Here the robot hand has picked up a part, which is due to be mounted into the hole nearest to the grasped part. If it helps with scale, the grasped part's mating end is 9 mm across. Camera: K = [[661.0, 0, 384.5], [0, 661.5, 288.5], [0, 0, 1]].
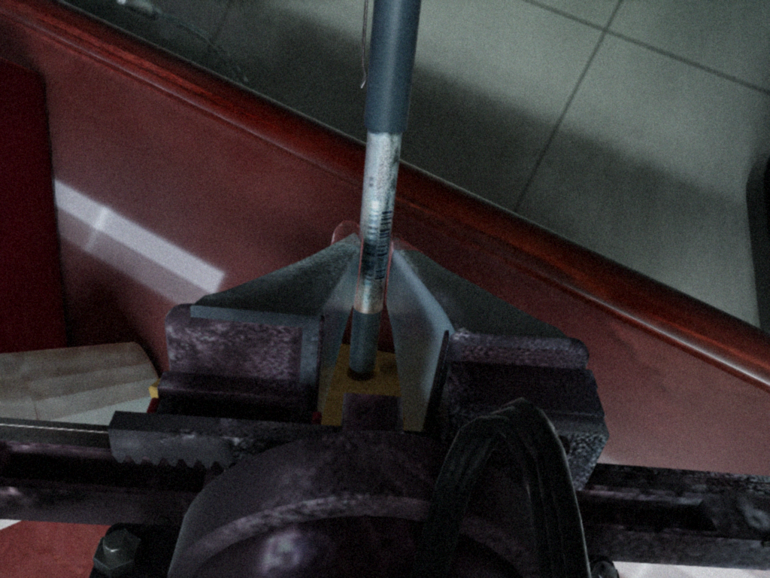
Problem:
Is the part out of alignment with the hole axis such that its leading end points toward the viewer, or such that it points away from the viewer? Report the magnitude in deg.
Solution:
0°

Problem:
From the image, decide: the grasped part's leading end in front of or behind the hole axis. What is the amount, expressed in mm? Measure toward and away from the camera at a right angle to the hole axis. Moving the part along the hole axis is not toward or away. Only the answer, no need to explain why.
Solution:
In front, 4.0 mm

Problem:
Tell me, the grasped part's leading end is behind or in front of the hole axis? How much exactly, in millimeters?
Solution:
In front, 4.0 mm

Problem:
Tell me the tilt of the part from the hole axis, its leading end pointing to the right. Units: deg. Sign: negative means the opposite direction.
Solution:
-11

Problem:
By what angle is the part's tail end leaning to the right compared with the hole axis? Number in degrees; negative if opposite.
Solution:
11

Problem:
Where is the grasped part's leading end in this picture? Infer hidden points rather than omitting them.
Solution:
[361, 366]

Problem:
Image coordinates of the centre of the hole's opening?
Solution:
[363, 371]

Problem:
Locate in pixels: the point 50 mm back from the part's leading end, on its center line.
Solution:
[376, 223]

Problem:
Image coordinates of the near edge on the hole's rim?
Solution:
[364, 380]

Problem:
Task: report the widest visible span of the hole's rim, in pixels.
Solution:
33 px

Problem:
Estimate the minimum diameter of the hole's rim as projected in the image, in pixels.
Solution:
19 px

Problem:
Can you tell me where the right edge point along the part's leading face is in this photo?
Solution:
[375, 367]

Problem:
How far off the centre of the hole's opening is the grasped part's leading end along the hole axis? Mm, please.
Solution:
4.5 mm

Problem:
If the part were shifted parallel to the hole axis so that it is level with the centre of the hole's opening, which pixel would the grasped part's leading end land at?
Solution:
[363, 378]

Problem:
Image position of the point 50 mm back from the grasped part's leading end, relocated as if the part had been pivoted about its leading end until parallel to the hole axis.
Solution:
[344, 224]
